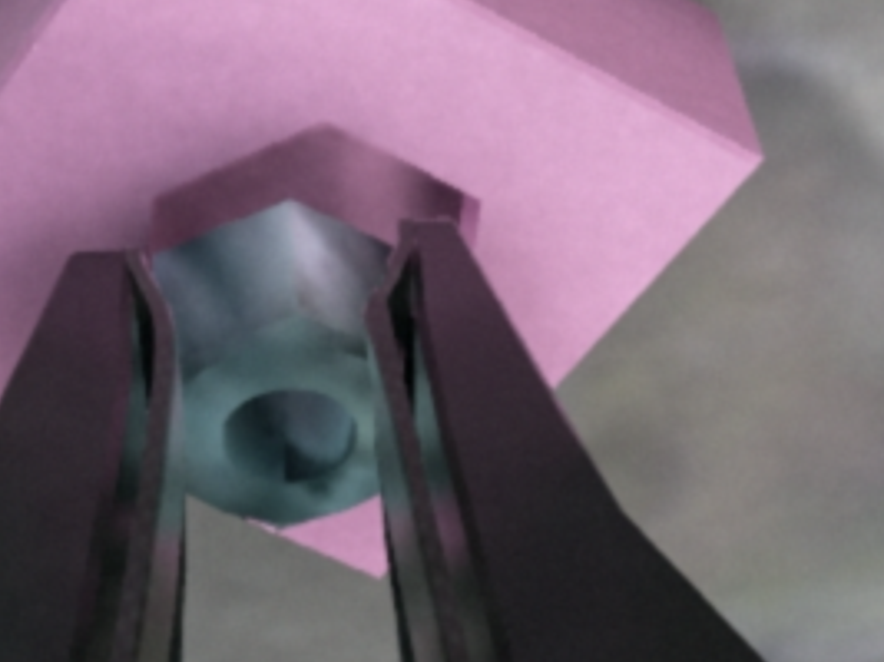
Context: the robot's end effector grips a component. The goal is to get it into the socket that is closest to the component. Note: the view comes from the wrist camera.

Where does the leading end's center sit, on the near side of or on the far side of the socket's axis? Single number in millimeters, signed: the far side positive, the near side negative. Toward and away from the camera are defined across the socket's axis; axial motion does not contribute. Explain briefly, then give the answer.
Leading end at (281, 301), socket at (310, 274)
Gap along the axis ≈ 2.6 mm
Pushed straight in, it lands at (280, 274)
Its miss has a component of 1.6 px to the near side
Scale that way ≈ 12.48 px/mm
Offset = 1.6 / 12.48 = 0.1 mm
Final answer: -0.1
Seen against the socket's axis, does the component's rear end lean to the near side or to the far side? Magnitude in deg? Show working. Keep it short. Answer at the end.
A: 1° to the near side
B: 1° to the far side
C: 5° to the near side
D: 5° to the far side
If it were straight, the component would be seen about 40° from end-on
It's seen about 45° from end-on
Its rear end leans 45 - 40 = 5° to the far side, so its leading end points to the near side
Final answer: D
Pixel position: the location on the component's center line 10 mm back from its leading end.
(288, 423)
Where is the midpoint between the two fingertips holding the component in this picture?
(284, 338)
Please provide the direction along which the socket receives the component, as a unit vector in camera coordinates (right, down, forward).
[-0.05, -0.55, 0.83]
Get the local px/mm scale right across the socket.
16.1
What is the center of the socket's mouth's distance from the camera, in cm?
15.6 cm
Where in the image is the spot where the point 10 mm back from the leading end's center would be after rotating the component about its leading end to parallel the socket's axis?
(287, 413)
